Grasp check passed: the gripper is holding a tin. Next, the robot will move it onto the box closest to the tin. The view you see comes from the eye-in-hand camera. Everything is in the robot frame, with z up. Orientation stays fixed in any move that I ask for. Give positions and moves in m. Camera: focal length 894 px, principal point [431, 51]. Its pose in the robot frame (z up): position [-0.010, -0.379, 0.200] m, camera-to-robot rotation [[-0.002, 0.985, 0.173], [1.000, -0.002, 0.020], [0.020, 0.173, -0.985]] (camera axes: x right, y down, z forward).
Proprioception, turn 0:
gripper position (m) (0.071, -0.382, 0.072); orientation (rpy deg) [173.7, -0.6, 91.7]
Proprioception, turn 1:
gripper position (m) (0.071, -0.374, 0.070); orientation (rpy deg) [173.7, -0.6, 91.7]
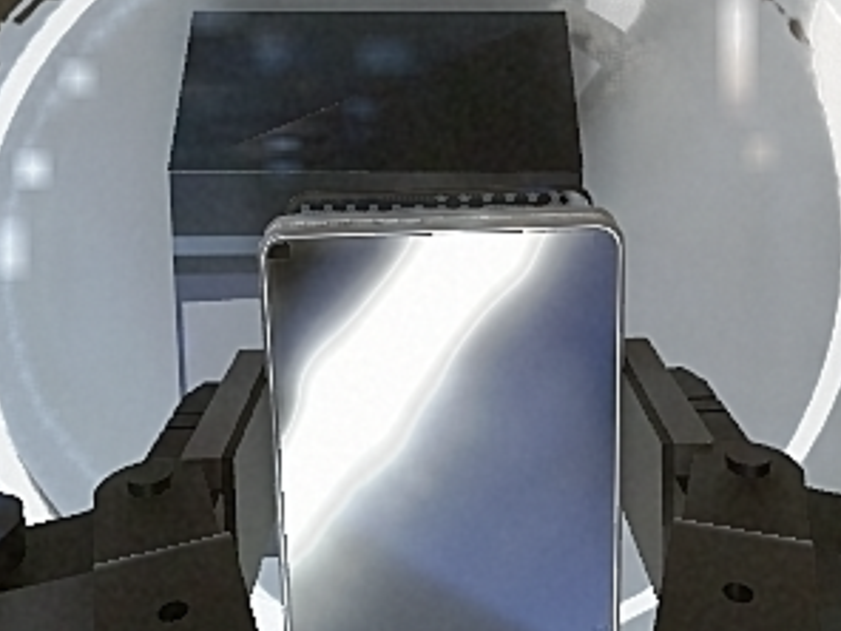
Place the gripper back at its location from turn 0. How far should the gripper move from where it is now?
(0.000, -0.008, 0.002)

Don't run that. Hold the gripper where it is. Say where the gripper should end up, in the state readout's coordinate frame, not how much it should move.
(0.071, -0.374, 0.070)

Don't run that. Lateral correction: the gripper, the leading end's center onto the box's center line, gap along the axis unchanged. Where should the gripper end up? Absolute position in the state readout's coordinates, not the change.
(0.079, -0.386, 0.070)
